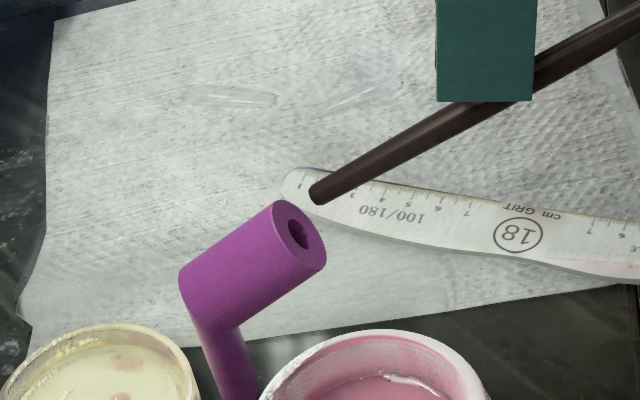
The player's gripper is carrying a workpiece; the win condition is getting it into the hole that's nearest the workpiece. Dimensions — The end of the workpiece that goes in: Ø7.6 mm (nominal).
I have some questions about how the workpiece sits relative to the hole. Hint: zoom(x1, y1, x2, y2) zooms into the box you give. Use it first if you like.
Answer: zoom(200, 80, 380, 260)
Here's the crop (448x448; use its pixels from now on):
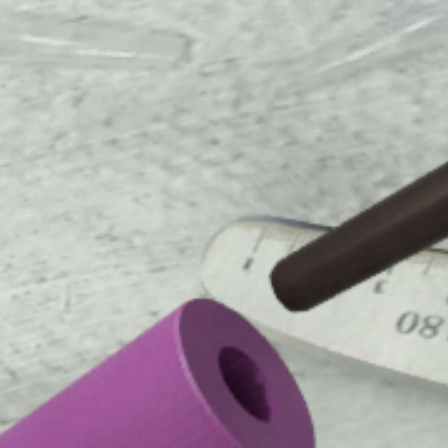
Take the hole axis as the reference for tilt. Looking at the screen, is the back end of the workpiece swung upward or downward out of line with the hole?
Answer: downward
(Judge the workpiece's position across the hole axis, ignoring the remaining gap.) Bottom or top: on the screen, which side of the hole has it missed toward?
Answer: top
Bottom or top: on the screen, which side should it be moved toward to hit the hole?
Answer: bottom
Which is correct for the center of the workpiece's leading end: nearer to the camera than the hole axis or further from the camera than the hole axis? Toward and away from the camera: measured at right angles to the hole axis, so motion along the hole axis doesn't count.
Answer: further
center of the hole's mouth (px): [248, 384]
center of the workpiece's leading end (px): [279, 293]
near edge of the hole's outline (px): [232, 395]
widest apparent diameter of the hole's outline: 89 px
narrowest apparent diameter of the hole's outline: 38 px
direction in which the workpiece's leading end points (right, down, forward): [-0.81, 0.45, 0.39]
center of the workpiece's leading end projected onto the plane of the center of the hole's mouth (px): [235, 324]
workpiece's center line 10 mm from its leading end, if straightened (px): [346, 246]
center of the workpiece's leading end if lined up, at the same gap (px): [293, 353]
